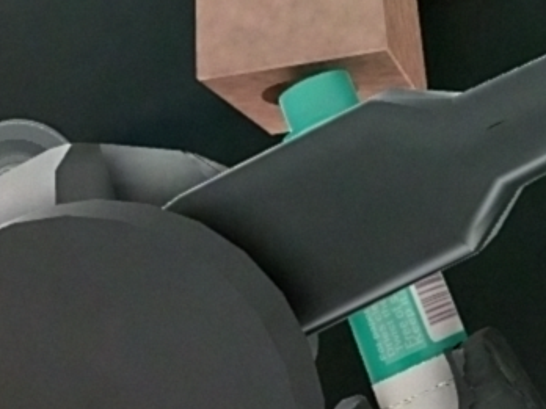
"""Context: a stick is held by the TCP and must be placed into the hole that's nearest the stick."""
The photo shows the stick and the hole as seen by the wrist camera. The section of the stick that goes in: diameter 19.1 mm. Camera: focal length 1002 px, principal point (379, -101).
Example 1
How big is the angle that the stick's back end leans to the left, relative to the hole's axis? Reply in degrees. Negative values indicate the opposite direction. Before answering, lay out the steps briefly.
Leading end at (313, 87)
50 mm back along its center line: (409, 333)
If it were straight, that would be at (331, 353)
The difference has a component of 79.5 px to the right
At about 5.47 px/mm, that's 79.5 / 5.47 = 14.5 mm
Its back end leans asin(14.5 / 50) = 17° that way, so its leading end points to the left
=> -17
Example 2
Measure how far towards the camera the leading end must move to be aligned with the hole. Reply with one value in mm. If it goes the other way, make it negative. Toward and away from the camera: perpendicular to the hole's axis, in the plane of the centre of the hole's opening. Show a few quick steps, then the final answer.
Leading end at (313, 87), hole at (310, 92)
Gap along the axis ≈ 3.5 mm
Pushed straight in, it lands at (312, 70)
Its miss has a component of 21.7 px nearer to the camera
Scale that way ≈ 1.43 px/mm
Offset = 21.7 / 1.43 = 15.2 mm
=> -15.2
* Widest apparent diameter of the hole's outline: 98 px
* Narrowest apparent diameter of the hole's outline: 29 px
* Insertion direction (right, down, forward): [-0.10, -0.88, 0.46]
